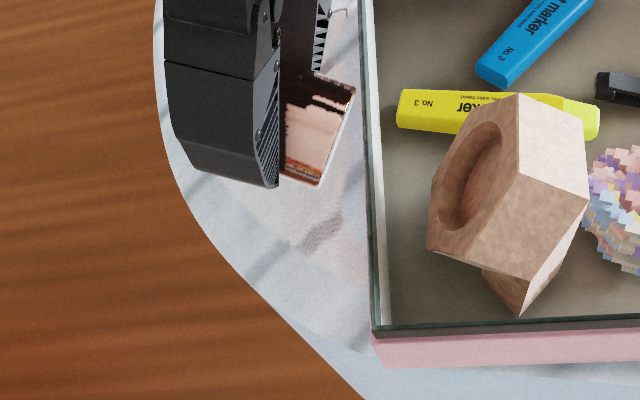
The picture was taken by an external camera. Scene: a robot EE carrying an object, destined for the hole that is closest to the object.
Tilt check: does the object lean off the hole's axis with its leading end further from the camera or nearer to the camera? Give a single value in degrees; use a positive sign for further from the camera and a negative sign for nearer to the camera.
-12

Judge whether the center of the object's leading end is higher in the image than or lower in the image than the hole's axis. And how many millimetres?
lower, 4.8 mm

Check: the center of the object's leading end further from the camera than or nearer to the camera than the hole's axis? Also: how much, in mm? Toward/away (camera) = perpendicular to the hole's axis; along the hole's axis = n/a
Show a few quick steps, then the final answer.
Leading end at [337, 139], hole at [467, 176]
Gap along the axis ≈ 52.7 mm
Pushed straight in, it lands at [456, 184]
Its miss has a component of 6.6 px further from the camera
Scale that way ≈ 1.0 px/mm
Offset = 6.6 / 1.0 = 6.6 mm
Final answer: further, 6.6 mm

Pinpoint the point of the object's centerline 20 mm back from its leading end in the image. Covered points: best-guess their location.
[290, 121]

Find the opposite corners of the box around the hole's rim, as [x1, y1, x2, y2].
[438, 121, 502, 230]

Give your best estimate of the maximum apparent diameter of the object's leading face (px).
110 px

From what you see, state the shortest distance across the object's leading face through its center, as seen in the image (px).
4 px

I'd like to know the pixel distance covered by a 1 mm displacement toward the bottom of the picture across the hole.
2.6

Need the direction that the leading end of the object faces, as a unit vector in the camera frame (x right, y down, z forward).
[0.93, 0.36, -0.03]
